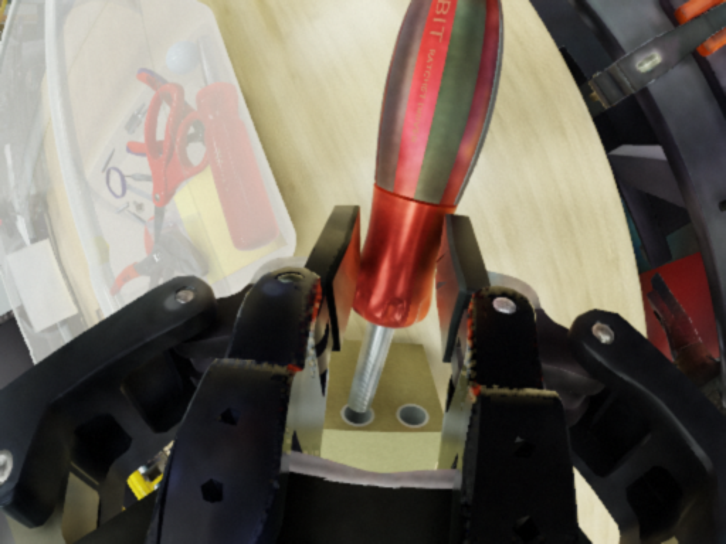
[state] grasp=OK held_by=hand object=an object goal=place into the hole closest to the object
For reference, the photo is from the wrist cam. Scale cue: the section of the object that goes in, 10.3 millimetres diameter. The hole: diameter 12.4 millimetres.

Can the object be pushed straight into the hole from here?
No. Swing the object's back end 6° left and 3° away from the camera, pivoting on its leading end. Move the object 1.6 mm away from the camera. Then push it straight in.
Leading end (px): [358, 404]
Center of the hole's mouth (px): [357, 413]
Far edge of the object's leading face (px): [360, 396]
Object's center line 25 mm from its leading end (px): [370, 362]
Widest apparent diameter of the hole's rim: 28 px
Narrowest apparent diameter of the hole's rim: 19 px
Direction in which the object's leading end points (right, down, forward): [-0.19, 0.88, 0.43]
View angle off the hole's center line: 44°
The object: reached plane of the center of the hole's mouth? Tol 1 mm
No
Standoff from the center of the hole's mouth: 7.7 mm
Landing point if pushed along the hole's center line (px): [357, 416]
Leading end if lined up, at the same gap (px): [359, 401]
